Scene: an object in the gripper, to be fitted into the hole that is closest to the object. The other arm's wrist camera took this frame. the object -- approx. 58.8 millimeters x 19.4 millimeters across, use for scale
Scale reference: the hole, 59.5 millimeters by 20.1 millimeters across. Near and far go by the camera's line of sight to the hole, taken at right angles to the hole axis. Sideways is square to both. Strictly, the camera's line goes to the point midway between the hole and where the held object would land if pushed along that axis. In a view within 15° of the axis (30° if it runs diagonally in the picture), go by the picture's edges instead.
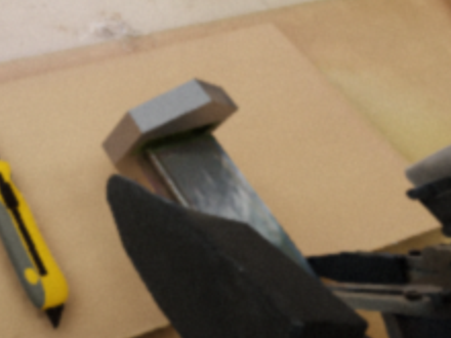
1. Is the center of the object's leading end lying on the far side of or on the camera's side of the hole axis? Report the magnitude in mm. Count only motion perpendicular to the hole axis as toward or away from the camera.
Can't tell exactly from this view: probably between 8.0 mm to the camera's side and 14.0 mm to the far side. A closer look or another angle would help.

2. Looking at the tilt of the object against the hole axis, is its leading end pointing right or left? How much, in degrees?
0°

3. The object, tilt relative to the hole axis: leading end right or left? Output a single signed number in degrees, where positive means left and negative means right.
0

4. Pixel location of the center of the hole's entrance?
(174, 138)

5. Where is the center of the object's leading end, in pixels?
(172, 145)

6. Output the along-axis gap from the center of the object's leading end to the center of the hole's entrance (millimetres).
2.0 mm
